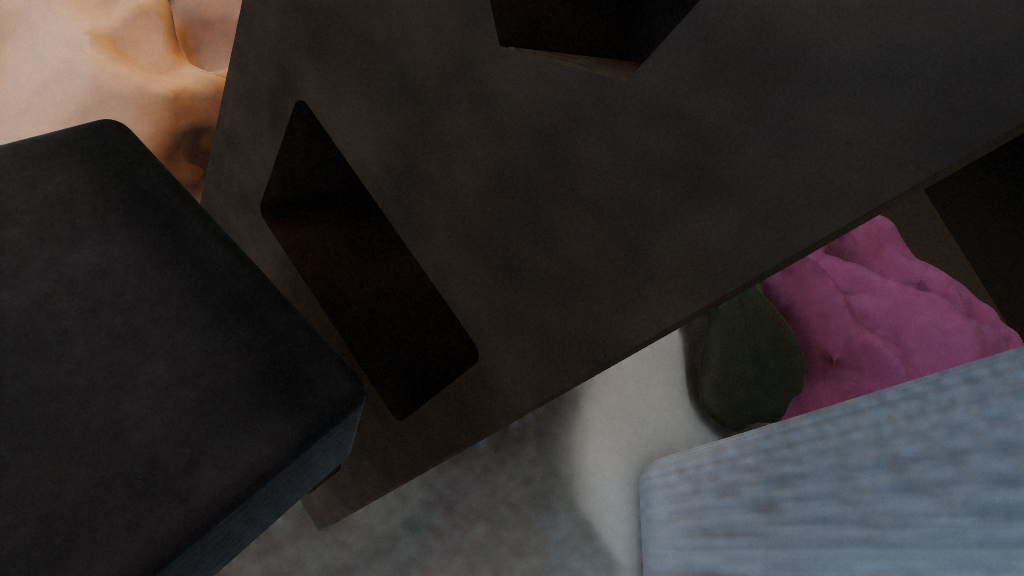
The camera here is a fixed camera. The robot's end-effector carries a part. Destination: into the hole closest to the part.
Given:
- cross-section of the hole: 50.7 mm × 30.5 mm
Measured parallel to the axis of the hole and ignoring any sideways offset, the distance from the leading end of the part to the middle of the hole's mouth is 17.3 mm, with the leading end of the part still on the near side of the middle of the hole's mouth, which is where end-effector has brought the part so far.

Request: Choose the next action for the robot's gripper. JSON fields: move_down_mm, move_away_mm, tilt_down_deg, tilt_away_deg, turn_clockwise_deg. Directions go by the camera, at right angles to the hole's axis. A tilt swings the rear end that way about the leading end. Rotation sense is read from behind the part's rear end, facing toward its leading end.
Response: {"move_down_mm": 1.1, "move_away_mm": 1.1, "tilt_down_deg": -12, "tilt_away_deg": -8, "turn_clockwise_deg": 8}
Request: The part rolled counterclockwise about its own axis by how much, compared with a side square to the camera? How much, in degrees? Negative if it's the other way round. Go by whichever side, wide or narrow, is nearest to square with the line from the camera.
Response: 27.9
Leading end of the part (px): [252, 298]
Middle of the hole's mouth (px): [352, 272]
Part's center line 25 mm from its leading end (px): [38, 416]
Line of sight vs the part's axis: 77.0°
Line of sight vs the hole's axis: 58.0°
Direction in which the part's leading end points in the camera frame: [0.61, -0.51, 0.60]
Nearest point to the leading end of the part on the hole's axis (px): [252, 306]
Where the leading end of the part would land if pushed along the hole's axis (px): [353, 264]
